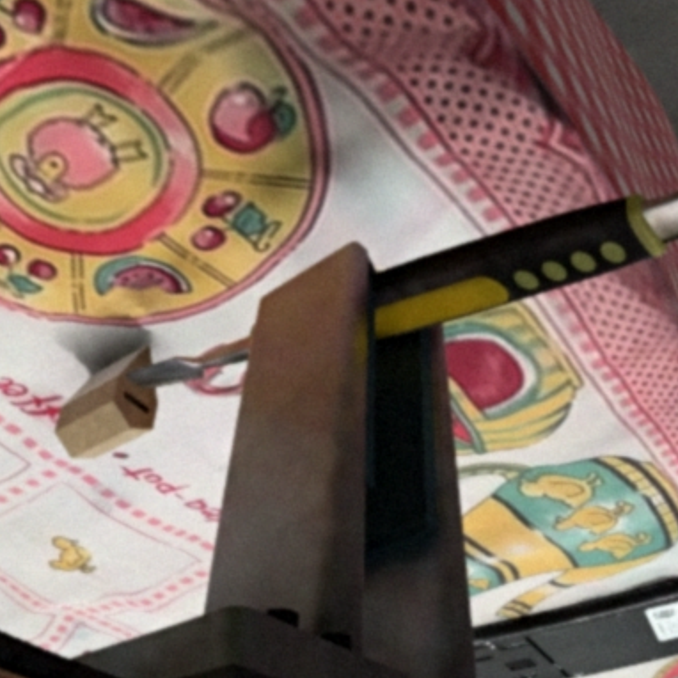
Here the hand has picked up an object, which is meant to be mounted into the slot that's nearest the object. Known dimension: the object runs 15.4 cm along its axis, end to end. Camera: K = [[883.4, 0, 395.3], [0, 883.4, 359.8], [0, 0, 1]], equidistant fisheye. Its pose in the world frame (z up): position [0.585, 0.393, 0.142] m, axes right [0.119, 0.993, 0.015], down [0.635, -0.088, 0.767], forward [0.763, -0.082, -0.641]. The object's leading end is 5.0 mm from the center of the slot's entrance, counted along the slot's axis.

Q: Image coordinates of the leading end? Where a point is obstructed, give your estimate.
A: (132, 382)
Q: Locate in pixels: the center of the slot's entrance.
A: (136, 402)
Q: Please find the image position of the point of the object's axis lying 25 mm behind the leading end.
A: (197, 361)
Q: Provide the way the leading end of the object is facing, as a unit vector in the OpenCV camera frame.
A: [-0.76, 0.20, 0.62]
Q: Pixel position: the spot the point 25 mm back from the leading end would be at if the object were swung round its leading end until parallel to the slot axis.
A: (210, 341)
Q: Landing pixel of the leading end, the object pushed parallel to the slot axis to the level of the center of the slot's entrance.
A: (118, 390)
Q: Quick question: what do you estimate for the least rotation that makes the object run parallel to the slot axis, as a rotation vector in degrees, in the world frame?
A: [-13, -7, -4]
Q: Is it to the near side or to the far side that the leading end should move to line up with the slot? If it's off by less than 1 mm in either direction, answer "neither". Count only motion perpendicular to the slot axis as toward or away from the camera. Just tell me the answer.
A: Far side
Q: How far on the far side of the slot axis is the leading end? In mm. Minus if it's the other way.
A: -3.6
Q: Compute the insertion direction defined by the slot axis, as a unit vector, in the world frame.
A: [0.46, -0.89, 0.00]
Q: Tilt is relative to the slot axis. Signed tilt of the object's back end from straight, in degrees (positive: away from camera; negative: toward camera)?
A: -15°
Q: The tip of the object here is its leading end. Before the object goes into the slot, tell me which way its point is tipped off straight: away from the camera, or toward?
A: Away
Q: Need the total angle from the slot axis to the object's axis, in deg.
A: 16
